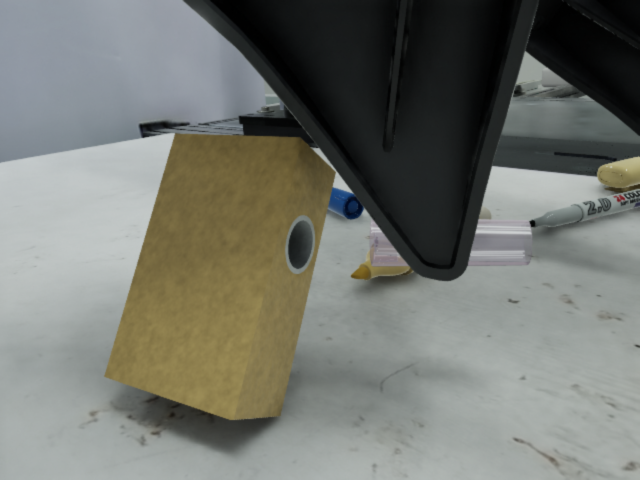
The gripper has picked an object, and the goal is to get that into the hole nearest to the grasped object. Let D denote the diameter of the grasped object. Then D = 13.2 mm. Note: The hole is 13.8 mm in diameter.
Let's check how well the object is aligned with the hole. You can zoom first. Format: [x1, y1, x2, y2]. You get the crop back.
[170, 30, 560, 420]
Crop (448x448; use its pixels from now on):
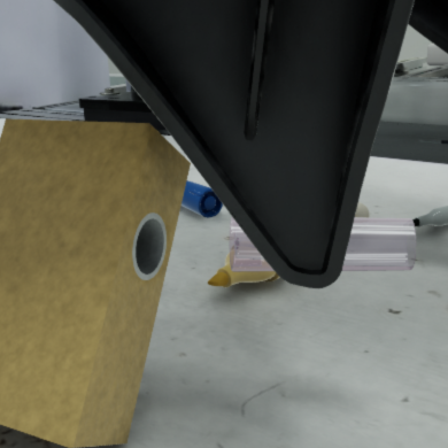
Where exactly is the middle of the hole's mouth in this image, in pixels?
[150, 246]
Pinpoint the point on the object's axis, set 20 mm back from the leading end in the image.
[318, 244]
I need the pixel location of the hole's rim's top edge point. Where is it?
[154, 218]
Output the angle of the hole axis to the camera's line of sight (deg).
61
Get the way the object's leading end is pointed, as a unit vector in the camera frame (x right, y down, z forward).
[-0.98, 0.00, 0.19]
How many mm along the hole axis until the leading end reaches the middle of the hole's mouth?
20 mm
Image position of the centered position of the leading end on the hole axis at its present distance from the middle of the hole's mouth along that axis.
[224, 256]
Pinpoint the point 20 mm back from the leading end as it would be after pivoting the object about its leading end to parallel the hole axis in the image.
[315, 254]
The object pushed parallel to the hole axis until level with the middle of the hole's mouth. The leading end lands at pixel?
[159, 234]
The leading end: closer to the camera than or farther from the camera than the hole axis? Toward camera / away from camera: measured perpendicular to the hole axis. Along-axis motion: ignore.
Farther
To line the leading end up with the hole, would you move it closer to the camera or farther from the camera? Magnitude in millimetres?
4 mm closer
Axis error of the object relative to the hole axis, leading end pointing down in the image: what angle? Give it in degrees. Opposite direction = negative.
7
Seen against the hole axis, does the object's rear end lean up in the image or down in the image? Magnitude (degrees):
7 degrees up
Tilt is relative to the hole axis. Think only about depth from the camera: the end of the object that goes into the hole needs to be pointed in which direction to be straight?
Away from the camera
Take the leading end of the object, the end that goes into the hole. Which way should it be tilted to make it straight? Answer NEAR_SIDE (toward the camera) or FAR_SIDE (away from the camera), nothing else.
FAR_SIDE
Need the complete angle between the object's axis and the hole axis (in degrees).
17
